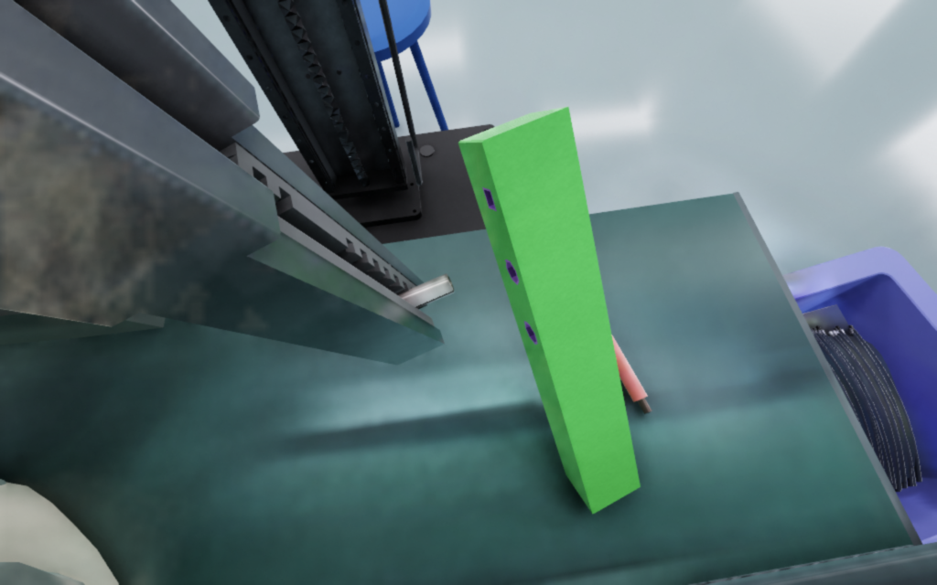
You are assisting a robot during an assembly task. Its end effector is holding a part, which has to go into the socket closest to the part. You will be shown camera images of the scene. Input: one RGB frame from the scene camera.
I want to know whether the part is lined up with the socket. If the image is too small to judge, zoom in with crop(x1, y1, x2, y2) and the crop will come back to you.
crop(390, 210, 560, 380)
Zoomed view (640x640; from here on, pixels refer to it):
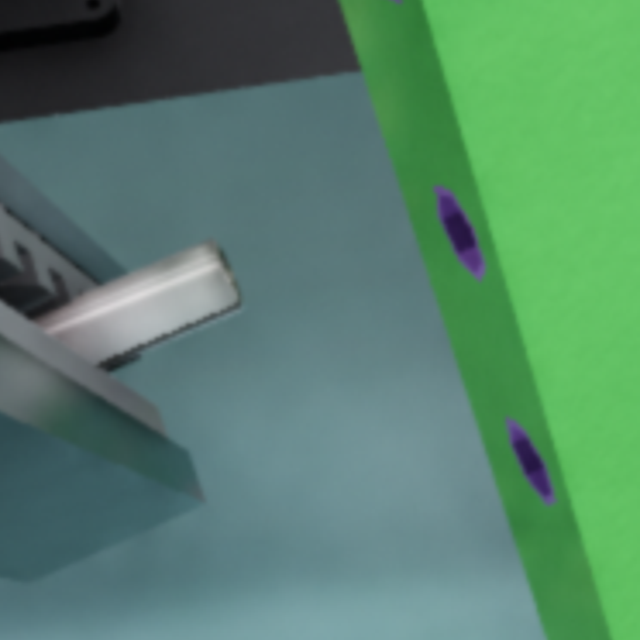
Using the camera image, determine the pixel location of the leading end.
(229, 272)
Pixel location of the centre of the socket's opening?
(459, 232)
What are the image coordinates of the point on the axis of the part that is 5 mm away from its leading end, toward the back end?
(147, 307)
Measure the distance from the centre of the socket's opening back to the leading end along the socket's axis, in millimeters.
13 mm
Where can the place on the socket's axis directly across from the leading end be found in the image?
(252, 327)
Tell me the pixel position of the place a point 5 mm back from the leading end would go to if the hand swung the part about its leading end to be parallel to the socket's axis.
(147, 309)
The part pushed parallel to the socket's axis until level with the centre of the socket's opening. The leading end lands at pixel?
(439, 178)
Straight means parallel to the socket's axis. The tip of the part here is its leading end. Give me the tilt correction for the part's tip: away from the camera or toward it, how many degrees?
Away from the camera, 11°
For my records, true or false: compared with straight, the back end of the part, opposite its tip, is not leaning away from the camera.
False
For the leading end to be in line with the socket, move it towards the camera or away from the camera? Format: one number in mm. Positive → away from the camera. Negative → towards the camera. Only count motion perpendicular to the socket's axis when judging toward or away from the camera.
1
